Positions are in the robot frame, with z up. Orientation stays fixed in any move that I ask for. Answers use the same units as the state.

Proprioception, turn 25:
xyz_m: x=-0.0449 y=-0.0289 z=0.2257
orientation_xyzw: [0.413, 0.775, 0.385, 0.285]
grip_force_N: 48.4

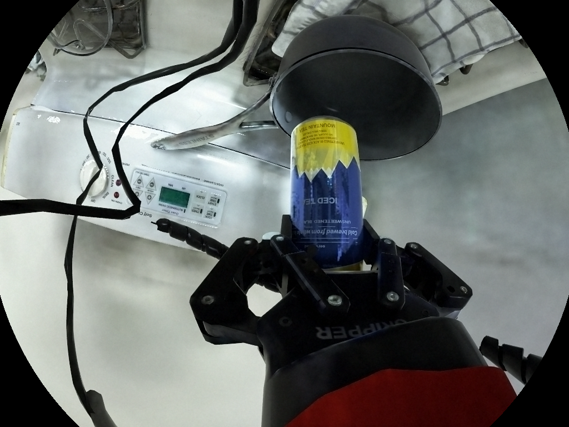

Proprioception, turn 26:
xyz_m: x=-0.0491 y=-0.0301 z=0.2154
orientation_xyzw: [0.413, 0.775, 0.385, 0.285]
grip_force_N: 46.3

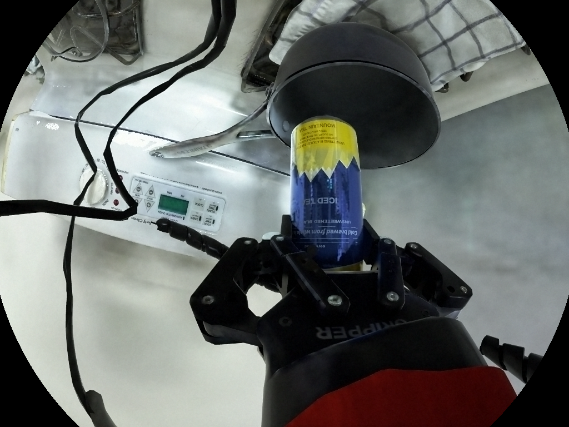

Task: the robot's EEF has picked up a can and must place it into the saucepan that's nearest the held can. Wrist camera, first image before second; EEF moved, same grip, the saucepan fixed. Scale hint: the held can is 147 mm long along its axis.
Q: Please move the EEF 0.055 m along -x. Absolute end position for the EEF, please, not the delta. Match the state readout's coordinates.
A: x=-0.1041 y=-0.0301 z=0.2154
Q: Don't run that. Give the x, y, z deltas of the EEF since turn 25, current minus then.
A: x=-0.0042 y=-0.0012 z=-0.0103
